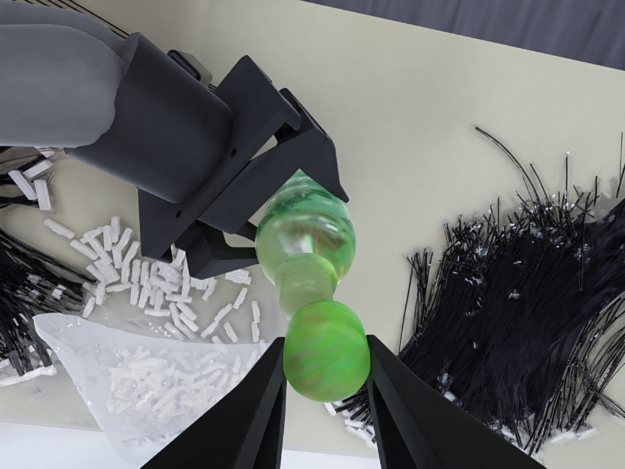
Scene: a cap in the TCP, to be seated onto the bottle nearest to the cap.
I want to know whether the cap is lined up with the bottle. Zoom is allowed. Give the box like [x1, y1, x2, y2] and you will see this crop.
[230, 250, 380, 400]
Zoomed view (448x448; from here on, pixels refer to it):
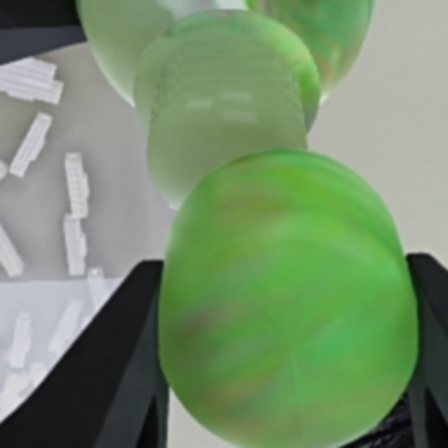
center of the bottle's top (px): [227, 158]
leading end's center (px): [282, 255]
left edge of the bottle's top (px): [145, 160]
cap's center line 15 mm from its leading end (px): [286, 321]
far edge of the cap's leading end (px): [284, 360]
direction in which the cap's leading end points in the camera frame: [0.01, -0.18, 0.98]
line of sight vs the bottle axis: 36°
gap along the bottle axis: 20.0 mm
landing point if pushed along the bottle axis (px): [276, 161]
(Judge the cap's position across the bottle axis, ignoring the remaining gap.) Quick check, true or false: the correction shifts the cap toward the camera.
True
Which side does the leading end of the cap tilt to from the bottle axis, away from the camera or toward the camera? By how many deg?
away, 13°
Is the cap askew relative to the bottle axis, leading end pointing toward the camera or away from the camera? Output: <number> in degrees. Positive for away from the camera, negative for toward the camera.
13
